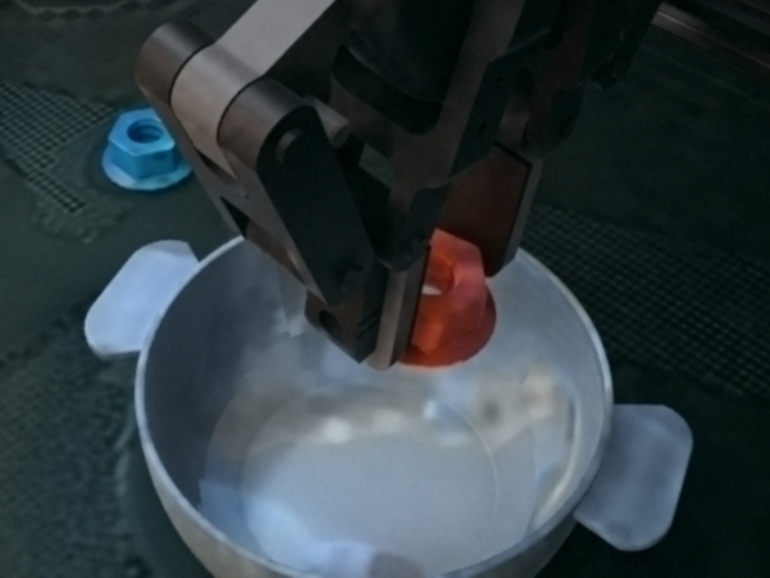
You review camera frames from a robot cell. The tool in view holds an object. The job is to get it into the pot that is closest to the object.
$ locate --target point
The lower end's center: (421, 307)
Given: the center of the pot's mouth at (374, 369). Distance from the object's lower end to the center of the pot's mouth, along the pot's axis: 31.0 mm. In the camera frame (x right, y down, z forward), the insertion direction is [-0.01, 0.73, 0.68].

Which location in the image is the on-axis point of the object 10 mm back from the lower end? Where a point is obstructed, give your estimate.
(428, 279)
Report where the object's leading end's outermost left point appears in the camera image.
(347, 298)
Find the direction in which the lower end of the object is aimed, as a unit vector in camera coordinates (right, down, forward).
[-0.10, 0.69, 0.72]
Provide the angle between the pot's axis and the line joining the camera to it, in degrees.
38°
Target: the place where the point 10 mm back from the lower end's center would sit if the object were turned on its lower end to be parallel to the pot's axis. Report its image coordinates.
(424, 277)
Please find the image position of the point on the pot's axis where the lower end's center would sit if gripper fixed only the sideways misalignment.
(377, 283)
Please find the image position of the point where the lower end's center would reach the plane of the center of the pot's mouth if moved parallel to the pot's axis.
(414, 392)
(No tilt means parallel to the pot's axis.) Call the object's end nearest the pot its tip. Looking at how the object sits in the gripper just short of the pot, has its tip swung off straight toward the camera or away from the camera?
Its tip has swung 3° away from the camera.
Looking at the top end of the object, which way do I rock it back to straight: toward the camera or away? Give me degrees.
Away from the camera, 3°
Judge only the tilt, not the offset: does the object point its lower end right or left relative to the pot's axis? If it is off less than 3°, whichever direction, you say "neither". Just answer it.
left
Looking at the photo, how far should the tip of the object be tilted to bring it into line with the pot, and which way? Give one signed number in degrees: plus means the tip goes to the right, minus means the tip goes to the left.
5°
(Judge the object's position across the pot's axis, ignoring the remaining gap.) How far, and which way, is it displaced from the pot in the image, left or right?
10.1 mm right
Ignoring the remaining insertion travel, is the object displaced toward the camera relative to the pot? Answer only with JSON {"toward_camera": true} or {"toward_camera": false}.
{"toward_camera": true}
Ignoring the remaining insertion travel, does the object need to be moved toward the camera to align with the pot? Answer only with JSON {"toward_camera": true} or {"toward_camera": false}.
{"toward_camera": false}
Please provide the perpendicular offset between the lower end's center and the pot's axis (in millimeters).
12.0 mm
